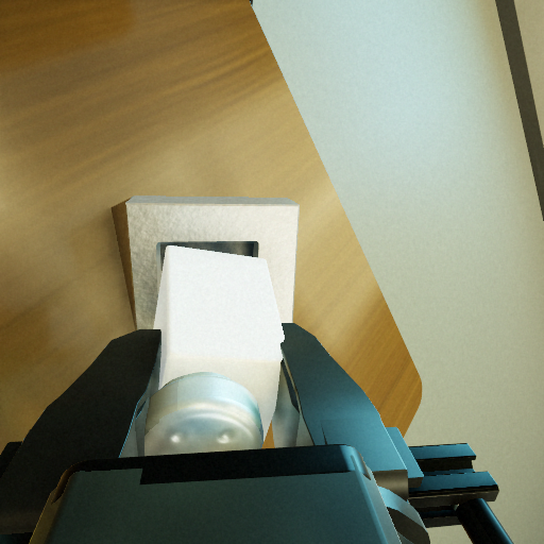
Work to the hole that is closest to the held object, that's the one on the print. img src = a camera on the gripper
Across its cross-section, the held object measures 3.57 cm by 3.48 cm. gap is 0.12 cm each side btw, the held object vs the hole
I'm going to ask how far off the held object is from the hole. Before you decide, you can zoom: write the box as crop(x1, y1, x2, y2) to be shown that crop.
crop(60, 160, 370, 470)
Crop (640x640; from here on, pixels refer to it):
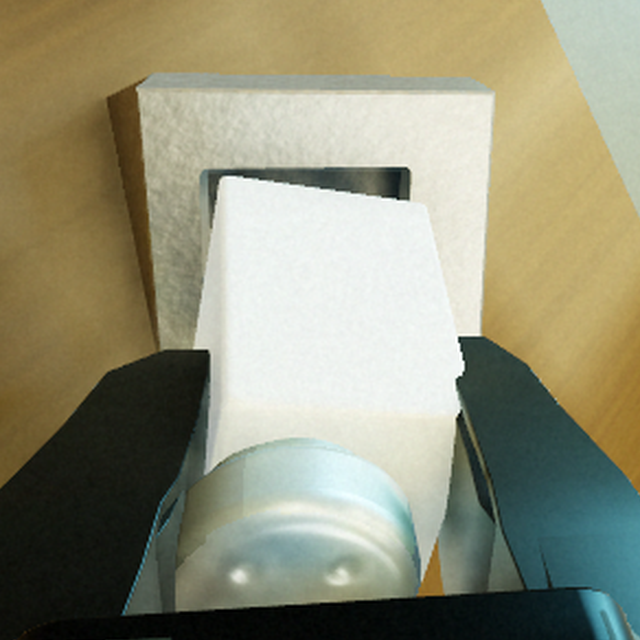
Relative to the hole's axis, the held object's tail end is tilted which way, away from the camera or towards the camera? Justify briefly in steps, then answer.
Leading end at (308, 277)
50 mm back along its center line: (321, 484)
If it were straight, that would be at (319, 436)
The difference has a component of 50.0 px away from the camera
At about 7.27 px/mm, that's 50.0 / 7.27 = 6.9 mm
Its tail end leans asin(6.9 / 50) = 8° that way, so its leading end points towards the camera
Answer: away
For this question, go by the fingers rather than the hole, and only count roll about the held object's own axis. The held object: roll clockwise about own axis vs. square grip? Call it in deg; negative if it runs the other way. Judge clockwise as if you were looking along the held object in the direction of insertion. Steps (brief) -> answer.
Across its leading end, its midline runs from (204, 265) to (405, 288)
Square in the fingers, that would run from (203, 279) to (407, 274)
So it's rolled about 9° clockwise
Answer: 9
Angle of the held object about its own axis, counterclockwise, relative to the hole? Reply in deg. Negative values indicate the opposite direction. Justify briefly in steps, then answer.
Across its leading end, its midline runs from (204, 265) to (405, 288)
Matched to the hole, that would run from (203, 280) to (408, 273)
So it's rolled about 10° clockwise
Answer: -10
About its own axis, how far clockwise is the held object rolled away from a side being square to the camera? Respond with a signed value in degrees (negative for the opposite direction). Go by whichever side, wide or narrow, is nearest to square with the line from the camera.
12
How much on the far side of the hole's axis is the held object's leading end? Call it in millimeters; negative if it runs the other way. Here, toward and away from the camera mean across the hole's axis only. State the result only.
-0.1
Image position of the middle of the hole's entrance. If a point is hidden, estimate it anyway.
(307, 266)
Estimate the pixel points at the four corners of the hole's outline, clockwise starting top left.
(194, 168), (411, 166), (406, 351), (206, 362)
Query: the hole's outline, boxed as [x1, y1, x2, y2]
[194, 166, 411, 362]
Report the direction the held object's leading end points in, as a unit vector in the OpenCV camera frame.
[-0.18, -0.44, 0.88]
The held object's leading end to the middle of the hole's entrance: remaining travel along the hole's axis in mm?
5.8 mm
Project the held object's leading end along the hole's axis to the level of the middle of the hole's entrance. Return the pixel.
(307, 265)
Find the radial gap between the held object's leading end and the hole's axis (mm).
0.2 mm
